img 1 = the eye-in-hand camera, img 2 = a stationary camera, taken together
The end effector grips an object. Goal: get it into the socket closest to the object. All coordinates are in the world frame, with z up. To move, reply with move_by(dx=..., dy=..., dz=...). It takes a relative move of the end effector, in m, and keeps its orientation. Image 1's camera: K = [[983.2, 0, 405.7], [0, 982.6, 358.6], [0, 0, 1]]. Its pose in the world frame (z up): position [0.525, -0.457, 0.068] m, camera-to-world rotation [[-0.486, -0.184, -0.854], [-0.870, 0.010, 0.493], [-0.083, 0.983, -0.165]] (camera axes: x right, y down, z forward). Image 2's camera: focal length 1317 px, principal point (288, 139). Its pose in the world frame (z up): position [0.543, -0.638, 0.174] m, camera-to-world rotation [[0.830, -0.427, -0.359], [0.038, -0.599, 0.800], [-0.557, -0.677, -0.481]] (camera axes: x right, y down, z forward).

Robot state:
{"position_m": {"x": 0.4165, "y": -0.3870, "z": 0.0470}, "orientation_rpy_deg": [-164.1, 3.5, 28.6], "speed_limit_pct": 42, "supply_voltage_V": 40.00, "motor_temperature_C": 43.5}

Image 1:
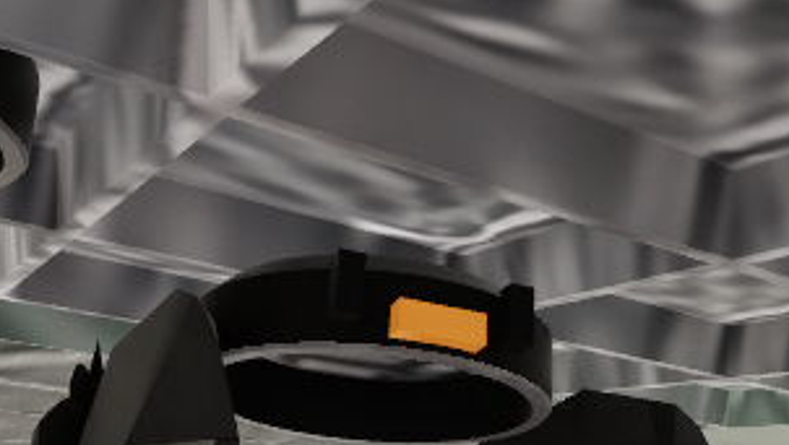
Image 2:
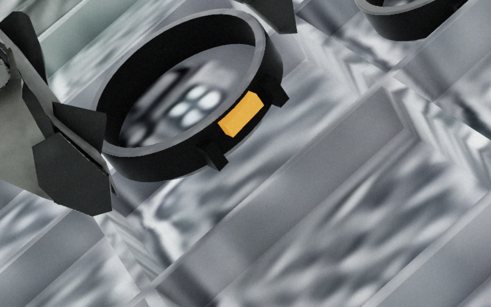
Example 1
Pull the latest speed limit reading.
42%
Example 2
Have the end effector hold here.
move_by(dx=0.0000, dy=0.0000, dz=0.0000)
